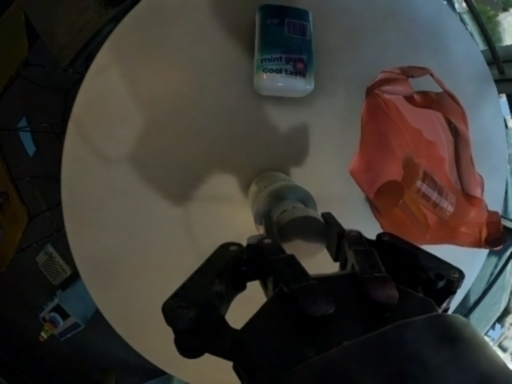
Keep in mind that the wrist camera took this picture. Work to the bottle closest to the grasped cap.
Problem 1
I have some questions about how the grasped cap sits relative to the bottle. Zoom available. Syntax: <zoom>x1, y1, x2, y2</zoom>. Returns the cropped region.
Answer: <zoom>240, 190, 340, 290</zoom>
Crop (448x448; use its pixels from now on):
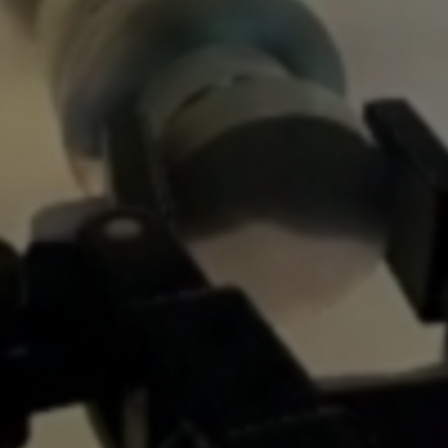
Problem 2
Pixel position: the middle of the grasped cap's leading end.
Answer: (260, 186)
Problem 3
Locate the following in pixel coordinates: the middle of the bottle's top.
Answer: (242, 162)
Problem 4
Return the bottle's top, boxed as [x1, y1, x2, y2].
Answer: [152, 74, 329, 244]
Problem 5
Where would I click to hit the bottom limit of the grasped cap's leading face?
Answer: (250, 284)
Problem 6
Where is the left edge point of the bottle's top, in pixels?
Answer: (151, 167)
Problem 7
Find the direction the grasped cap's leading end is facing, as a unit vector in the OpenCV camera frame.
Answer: [-0.03, -0.35, 0.94]
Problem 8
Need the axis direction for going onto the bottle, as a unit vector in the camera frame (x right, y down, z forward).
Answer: [-0.12, -0.24, 0.96]
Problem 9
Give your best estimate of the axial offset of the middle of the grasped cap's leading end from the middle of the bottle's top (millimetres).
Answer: 7.2 mm
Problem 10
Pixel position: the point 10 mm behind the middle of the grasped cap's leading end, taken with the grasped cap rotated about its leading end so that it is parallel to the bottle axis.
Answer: (279, 211)
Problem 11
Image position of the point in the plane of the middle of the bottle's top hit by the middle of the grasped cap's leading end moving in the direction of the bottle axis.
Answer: (248, 169)
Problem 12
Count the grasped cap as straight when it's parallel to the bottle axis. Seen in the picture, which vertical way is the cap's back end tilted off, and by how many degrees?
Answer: Down, 7°
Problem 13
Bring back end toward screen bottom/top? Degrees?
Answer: Toward screen top, 7°
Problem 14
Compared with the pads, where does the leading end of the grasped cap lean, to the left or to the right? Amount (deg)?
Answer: 0°
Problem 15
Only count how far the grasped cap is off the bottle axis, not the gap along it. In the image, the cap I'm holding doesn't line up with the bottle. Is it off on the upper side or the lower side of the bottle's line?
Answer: lower
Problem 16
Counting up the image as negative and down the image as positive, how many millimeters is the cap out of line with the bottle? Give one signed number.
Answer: +1.4 mm
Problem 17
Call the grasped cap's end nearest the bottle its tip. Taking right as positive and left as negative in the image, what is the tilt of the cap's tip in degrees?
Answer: 5°
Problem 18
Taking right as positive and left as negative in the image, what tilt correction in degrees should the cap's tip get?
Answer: -5°
